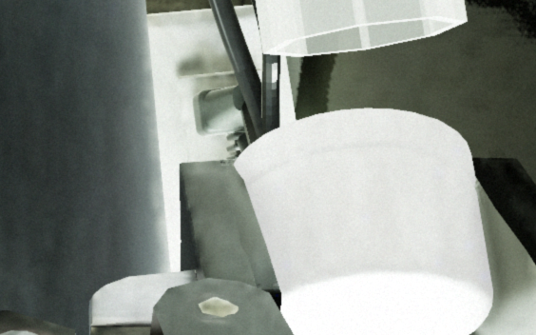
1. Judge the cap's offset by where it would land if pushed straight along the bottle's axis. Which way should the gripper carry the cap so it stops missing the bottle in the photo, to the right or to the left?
It should carry it to the right.
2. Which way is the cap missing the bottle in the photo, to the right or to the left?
It's missing it to the left.
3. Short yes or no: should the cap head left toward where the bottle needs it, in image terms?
No
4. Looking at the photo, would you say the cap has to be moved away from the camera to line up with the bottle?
No
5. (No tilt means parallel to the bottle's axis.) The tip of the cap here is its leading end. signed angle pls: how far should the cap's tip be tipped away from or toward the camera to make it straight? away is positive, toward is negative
-28°
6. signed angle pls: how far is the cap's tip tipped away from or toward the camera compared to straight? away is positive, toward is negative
+28°
